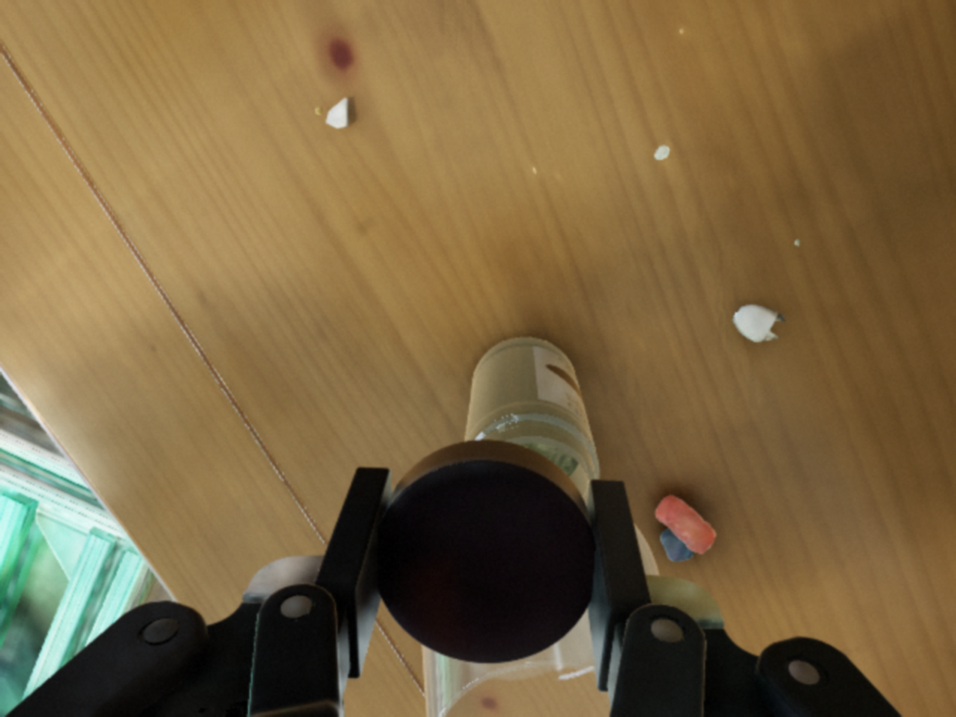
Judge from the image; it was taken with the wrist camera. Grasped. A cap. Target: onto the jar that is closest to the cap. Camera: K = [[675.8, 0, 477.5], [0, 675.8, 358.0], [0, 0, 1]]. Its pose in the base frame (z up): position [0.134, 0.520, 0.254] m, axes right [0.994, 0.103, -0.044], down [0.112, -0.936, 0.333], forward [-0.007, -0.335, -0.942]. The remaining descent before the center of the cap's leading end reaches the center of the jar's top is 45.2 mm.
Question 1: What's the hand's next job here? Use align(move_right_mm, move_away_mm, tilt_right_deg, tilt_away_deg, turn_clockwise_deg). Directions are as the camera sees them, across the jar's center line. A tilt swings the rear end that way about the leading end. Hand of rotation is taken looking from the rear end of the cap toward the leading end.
align(10.6, 17.7, 0, 6, 0)

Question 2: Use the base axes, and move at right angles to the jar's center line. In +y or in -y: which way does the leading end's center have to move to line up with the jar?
-y

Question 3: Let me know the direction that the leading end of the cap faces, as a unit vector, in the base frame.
[0.02, -0.10, -0.99]
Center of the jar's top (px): (530, 497)
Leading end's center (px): (486, 537)
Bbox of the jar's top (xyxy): [462, 436, 598, 554]
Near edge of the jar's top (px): (530, 435)
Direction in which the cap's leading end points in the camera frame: [0.05, -0.24, 0.97]
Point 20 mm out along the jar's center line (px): (532, 539)
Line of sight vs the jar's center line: 31°
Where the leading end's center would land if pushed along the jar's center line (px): (491, 441)
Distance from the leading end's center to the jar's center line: 20.6 mm
